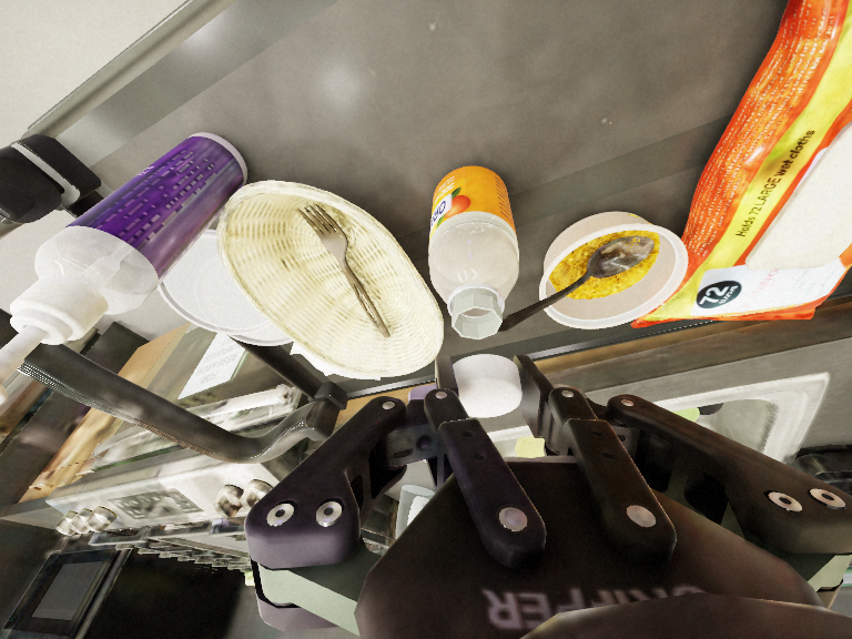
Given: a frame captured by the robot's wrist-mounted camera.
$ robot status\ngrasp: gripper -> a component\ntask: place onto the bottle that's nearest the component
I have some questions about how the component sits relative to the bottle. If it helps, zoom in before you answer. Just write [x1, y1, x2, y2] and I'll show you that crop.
[350, 240, 520, 410]
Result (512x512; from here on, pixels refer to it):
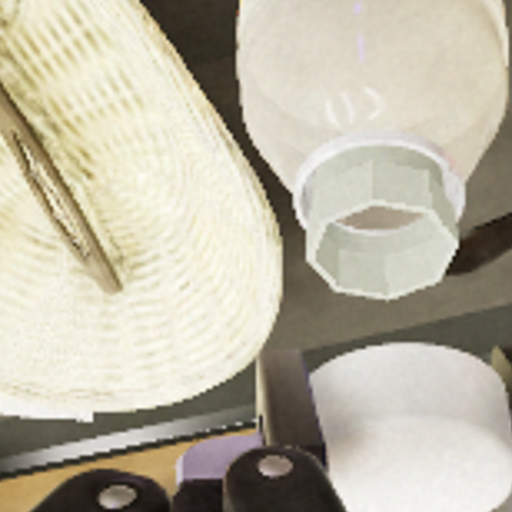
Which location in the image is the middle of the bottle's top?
[382, 252]
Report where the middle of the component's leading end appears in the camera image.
[399, 406]
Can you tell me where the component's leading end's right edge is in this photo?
[508, 400]
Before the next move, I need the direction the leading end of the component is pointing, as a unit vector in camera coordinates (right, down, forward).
[0.04, -0.73, 0.68]
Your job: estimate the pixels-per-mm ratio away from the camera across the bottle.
3.5
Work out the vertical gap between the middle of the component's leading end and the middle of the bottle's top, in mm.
38.5
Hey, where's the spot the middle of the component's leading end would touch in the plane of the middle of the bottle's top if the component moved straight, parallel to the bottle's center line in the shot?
[385, 232]
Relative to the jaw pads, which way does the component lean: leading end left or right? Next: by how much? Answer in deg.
3° right
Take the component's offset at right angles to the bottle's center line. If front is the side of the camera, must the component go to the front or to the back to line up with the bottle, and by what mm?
To the back, 5.6 mm.
